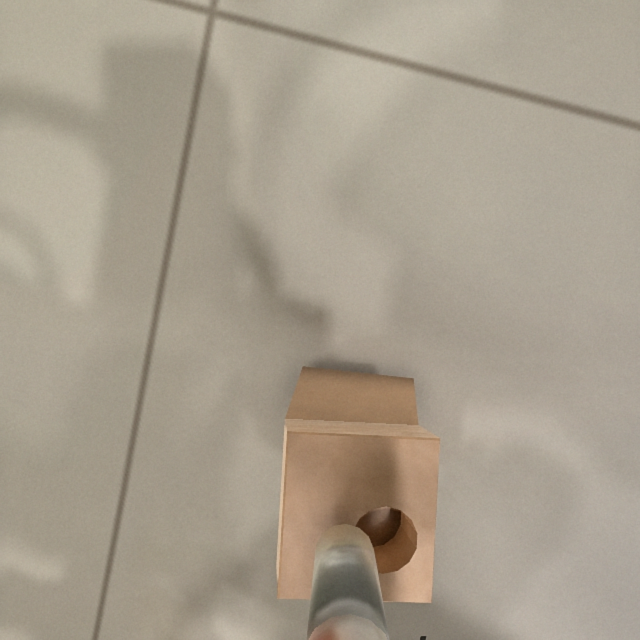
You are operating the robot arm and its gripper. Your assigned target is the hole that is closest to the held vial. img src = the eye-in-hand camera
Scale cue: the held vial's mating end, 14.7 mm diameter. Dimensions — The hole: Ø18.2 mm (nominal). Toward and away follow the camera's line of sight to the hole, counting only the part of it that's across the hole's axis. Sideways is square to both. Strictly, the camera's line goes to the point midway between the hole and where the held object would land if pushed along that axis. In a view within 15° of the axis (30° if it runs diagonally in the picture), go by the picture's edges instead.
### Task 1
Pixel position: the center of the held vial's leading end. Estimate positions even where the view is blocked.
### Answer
[344, 552]
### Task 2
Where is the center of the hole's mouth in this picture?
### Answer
[384, 540]
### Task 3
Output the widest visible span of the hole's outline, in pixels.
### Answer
68 px
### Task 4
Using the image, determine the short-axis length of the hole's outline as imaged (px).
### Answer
65 px
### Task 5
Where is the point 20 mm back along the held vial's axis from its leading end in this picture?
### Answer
[345, 582]
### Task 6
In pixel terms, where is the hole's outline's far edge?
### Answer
[398, 570]
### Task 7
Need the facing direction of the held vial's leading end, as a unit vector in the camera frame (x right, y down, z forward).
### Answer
[0.03, 0.02, 1.00]
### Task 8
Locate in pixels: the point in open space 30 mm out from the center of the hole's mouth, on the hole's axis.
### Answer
[407, 581]
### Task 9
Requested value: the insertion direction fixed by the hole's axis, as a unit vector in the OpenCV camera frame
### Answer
[-0.08, 0.02, 1.00]
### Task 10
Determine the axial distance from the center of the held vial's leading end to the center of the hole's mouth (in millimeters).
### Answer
14 mm
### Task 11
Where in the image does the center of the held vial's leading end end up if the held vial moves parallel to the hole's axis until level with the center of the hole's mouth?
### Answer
[338, 535]
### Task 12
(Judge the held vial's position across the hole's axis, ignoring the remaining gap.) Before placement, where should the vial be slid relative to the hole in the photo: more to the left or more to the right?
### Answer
It should be slid more to the right.
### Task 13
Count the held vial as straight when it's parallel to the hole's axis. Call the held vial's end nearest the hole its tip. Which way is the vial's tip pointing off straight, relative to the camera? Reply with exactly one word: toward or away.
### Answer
away
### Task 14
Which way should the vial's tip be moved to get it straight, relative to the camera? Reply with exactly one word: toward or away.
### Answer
toward
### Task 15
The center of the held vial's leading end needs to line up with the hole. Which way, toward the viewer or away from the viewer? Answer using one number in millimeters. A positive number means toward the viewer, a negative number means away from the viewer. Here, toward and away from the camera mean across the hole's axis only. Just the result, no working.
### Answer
-7
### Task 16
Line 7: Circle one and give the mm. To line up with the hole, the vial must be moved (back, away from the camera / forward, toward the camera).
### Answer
Back, away from the camera, 7 mm
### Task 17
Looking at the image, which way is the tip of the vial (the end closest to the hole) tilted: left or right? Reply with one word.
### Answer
right
